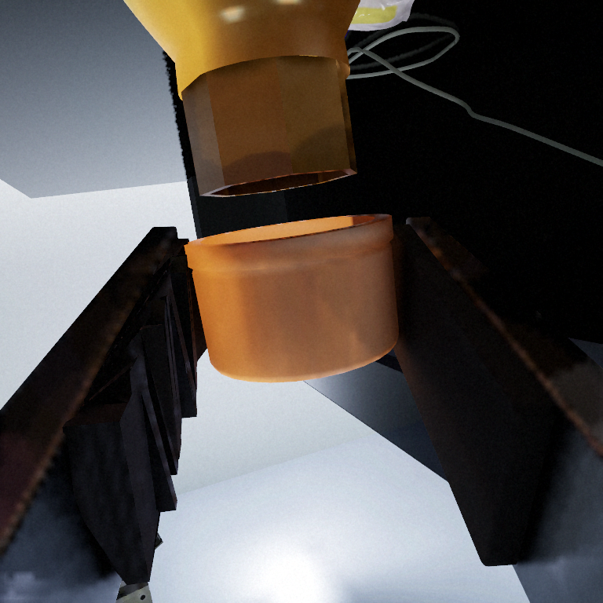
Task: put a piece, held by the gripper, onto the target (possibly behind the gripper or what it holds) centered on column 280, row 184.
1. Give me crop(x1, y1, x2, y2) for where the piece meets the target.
crop(160, 90, 490, 420)
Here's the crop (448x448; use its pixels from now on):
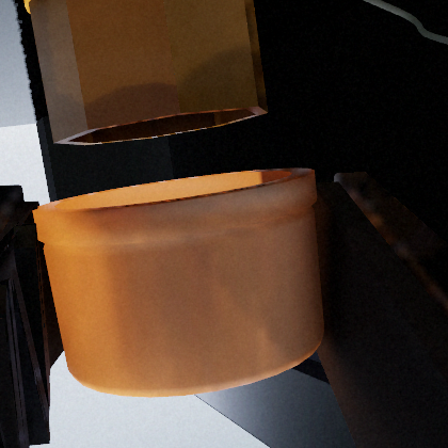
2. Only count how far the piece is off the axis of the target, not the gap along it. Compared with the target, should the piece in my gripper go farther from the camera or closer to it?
It should go farther from the camera.
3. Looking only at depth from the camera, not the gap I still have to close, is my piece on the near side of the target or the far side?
It's on the near side.
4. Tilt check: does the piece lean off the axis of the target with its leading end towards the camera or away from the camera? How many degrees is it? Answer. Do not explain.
4 degrees towards
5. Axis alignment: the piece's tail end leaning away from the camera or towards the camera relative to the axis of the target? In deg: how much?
4 degrees away
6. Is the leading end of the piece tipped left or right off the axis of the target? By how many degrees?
0 degrees
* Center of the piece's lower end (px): (173, 188)
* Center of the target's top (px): (162, 128)
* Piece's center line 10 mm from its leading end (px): (185, 275)
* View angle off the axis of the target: 85 degrees
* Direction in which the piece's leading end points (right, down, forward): [-0.14, -0.97, -0.22]
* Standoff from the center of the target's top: 7.0 mm
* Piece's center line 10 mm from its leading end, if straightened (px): (186, 276)
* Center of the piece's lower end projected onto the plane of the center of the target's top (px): (163, 124)
